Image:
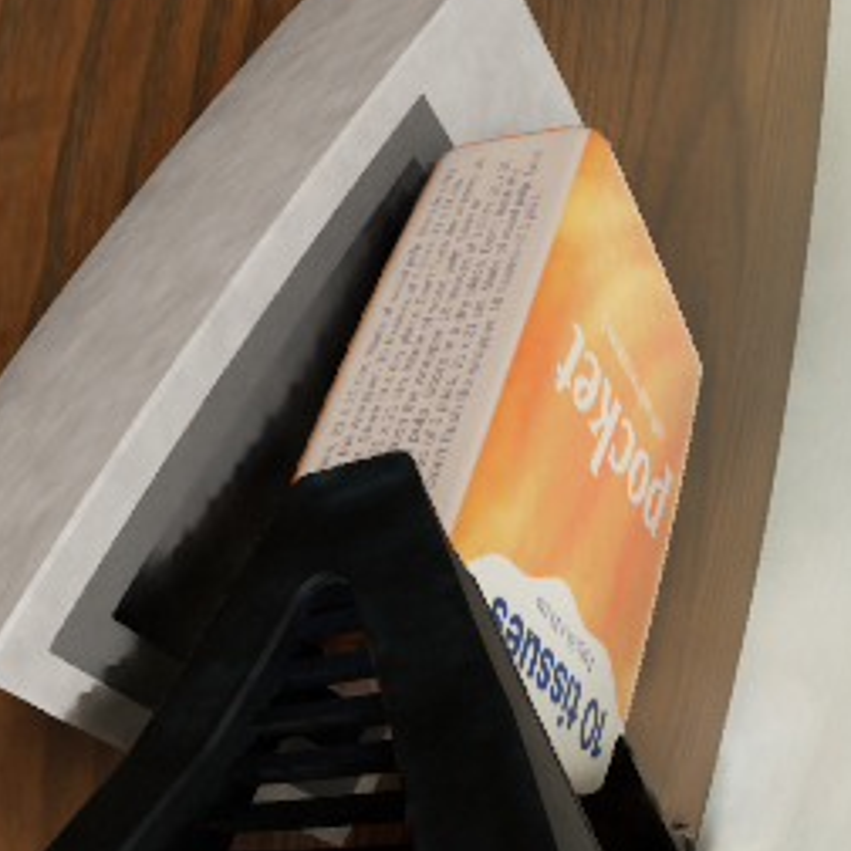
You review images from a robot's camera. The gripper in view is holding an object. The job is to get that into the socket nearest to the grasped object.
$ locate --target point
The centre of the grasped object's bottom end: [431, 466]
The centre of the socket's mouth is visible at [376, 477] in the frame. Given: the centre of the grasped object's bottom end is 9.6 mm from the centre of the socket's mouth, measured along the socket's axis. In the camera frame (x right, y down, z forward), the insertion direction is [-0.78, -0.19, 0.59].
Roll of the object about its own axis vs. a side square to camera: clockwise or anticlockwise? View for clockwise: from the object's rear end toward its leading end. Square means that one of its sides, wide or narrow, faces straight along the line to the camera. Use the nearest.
clockwise

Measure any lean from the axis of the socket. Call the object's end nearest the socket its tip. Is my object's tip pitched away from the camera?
No.

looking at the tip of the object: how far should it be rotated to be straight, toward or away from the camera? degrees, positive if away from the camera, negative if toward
+4°

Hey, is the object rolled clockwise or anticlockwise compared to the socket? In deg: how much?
0°

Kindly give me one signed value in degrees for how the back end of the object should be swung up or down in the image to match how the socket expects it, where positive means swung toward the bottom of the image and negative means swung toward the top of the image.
+11°

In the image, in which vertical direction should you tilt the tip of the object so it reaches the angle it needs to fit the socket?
Up

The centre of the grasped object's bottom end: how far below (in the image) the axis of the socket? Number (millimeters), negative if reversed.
-3.7
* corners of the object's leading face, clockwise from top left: [426, 157], [558, 374], [437, 762], [223, 618]
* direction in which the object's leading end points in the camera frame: [-0.86, -0.01, 0.51]
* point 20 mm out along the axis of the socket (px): [486, 510]
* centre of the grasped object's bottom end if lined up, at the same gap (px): [426, 492]
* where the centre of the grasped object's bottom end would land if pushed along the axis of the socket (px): [380, 452]
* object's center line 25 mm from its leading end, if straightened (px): [586, 509]
